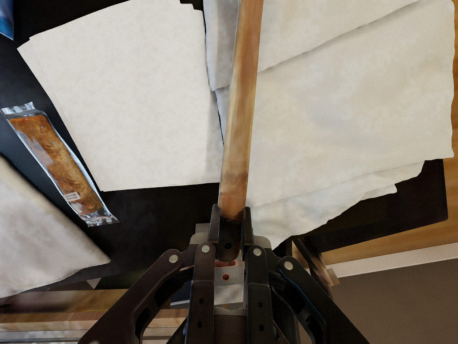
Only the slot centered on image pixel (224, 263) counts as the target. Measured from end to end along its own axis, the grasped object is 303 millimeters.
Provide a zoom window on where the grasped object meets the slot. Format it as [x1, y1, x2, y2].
[150, 170, 300, 320]
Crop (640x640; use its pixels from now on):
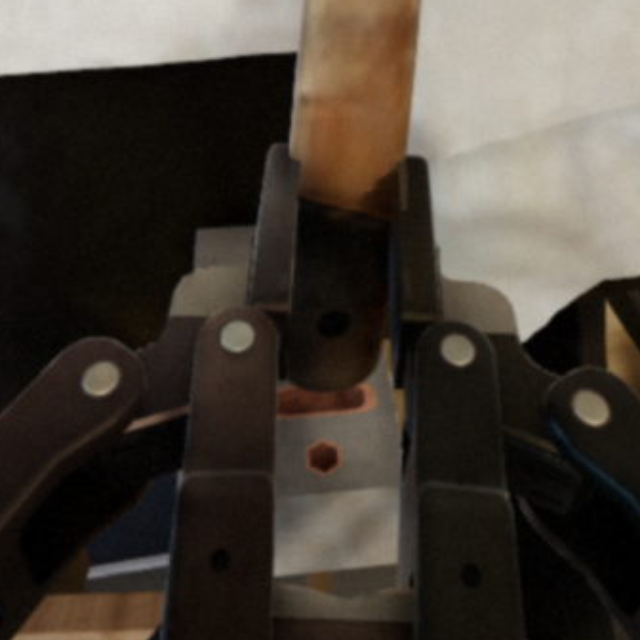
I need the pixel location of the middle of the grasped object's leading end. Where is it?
(326, 379)
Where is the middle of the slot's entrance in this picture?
(318, 398)
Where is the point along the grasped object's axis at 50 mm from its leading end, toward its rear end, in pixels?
(341, 200)
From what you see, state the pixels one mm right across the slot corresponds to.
3.9
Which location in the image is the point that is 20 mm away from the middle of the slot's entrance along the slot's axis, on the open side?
(318, 343)
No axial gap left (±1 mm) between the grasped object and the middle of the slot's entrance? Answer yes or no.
no
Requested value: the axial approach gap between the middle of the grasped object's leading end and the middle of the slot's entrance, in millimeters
24.2 mm
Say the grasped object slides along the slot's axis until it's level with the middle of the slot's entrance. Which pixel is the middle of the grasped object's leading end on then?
(325, 449)
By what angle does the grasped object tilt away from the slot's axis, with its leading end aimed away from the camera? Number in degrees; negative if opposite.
-2
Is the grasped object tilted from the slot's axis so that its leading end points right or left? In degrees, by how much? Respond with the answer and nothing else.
left, 3°
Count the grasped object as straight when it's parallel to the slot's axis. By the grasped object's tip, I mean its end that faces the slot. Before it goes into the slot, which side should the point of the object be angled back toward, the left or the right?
It should be angled back toward the right.
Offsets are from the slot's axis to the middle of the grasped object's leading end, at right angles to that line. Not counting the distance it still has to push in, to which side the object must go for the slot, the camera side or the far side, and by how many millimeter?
To the far side, 13.6 mm.
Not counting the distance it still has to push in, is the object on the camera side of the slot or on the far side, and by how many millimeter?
On the camera side, 13.6 mm.
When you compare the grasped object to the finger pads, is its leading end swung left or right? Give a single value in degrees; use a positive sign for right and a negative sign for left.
-1
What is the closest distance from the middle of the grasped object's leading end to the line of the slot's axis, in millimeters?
13.7 mm
